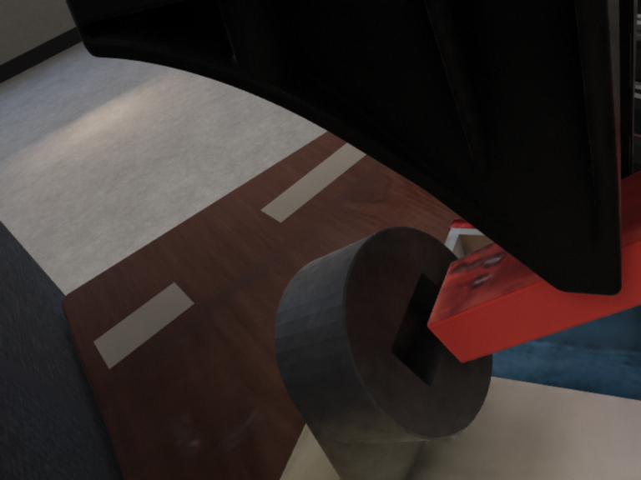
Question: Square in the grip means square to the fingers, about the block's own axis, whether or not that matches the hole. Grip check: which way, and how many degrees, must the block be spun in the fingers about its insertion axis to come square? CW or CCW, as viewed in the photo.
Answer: CW 6°
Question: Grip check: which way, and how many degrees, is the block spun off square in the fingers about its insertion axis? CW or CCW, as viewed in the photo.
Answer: CCW 6°
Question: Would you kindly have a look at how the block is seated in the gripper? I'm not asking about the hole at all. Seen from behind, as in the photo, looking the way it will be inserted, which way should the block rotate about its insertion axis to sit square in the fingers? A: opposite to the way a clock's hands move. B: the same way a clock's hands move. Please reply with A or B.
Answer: B
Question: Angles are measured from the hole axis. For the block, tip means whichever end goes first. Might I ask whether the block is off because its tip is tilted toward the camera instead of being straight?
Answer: Yes
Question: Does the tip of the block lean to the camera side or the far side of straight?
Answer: It leans to the camera side, by 3°.
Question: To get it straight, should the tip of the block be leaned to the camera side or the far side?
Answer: Lean it 3° to the far side.
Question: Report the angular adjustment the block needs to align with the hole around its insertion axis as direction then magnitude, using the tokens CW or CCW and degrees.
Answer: CCW 6
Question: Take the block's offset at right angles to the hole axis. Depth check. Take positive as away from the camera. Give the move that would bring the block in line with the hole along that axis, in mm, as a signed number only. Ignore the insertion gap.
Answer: -6.2
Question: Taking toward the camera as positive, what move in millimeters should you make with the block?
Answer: 6.2 mm
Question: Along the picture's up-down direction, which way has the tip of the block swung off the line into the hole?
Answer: Downward
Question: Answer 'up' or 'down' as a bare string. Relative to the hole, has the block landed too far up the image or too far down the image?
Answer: up
